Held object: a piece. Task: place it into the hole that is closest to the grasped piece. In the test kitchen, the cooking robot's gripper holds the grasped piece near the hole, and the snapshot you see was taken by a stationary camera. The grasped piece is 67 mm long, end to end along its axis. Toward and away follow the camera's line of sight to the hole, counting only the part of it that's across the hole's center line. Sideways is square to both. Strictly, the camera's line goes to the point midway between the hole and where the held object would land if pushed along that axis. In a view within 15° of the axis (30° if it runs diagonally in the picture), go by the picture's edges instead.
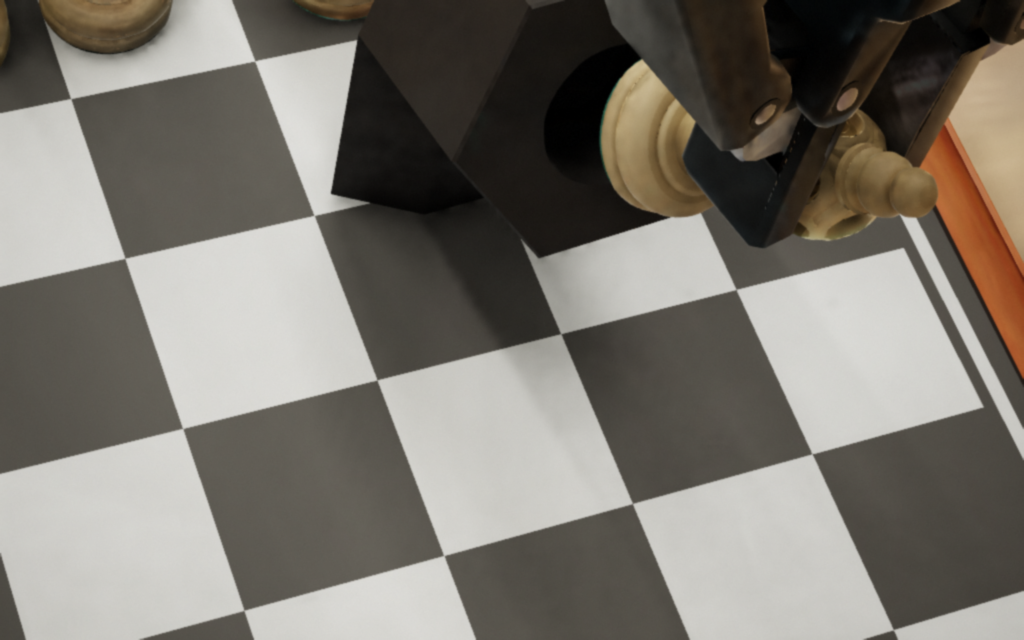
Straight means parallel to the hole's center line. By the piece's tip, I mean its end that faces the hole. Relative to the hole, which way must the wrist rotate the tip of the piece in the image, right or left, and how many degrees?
Right, 22 degrees
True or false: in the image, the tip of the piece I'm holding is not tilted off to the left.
False
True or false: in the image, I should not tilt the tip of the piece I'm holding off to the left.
True
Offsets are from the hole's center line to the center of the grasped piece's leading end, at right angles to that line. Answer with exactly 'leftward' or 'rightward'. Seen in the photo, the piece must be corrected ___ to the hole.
leftward
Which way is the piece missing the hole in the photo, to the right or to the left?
It's missing it to the right.
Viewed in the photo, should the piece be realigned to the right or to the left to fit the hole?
Left
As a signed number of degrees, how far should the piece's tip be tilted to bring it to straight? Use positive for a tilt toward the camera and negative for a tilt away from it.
+9°
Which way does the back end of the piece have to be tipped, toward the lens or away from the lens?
Away from the lens
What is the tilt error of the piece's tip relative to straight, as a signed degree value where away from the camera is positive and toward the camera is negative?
+9°
